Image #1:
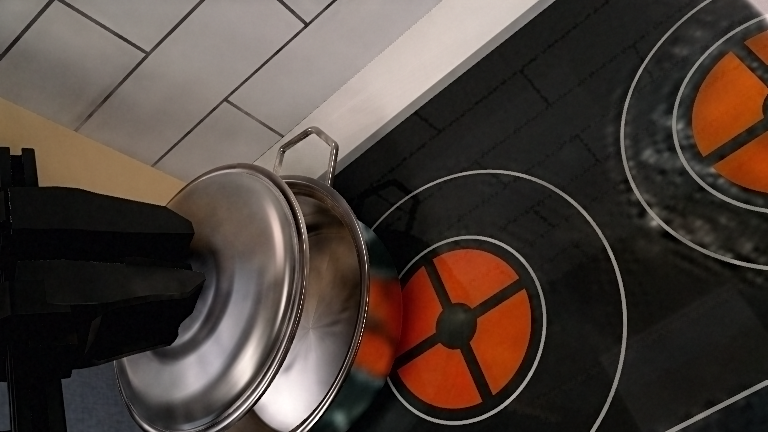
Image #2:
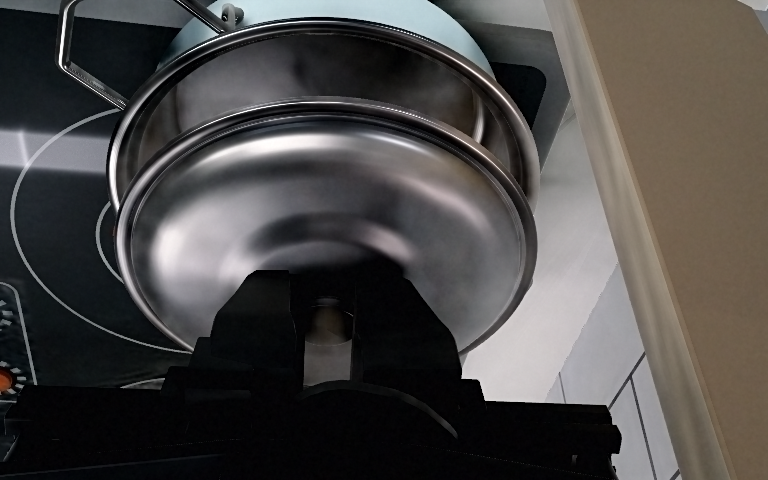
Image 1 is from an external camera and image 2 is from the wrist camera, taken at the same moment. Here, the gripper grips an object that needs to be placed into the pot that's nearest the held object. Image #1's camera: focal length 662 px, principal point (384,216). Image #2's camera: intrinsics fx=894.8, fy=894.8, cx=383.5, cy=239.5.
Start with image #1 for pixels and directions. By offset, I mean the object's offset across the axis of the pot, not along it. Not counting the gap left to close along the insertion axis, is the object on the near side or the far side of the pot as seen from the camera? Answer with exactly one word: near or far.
far
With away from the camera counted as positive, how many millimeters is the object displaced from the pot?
1 mm
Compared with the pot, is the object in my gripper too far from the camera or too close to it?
It's too far from the camera.
